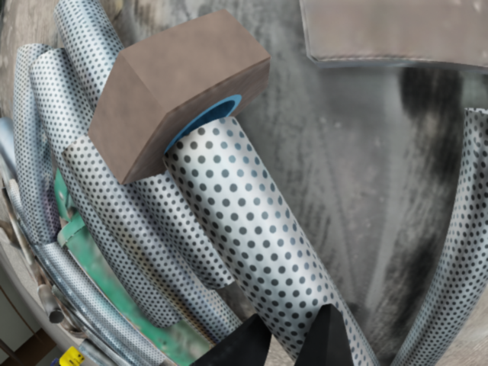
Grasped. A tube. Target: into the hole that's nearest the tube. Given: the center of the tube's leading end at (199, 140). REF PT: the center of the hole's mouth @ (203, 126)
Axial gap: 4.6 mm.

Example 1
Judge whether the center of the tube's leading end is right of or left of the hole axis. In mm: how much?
left, 5 mm

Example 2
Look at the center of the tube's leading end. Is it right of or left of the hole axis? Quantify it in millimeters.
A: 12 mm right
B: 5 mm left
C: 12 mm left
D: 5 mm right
B

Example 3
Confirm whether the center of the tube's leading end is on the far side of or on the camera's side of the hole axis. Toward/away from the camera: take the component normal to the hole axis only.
camera's side

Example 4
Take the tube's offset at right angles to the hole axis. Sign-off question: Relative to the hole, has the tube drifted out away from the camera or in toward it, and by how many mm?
In toward the camera, 6 mm

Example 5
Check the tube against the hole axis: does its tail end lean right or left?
left

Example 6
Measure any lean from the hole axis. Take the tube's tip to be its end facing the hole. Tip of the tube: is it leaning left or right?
Right.

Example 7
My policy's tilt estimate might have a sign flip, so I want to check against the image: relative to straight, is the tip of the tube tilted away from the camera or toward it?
The tip is tilted away from the camera.

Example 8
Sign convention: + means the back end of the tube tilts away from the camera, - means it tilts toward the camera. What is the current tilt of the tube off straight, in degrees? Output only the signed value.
-4

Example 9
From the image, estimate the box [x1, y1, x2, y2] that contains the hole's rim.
[170, 100, 235, 152]

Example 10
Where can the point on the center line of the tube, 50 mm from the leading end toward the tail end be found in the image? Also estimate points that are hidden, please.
(264, 250)

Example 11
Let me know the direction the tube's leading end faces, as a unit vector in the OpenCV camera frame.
[-0.51, -0.86, 0.00]

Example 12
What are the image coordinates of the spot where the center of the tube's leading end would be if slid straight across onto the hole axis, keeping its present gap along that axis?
(210, 135)

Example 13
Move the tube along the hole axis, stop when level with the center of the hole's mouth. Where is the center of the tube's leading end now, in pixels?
(192, 131)
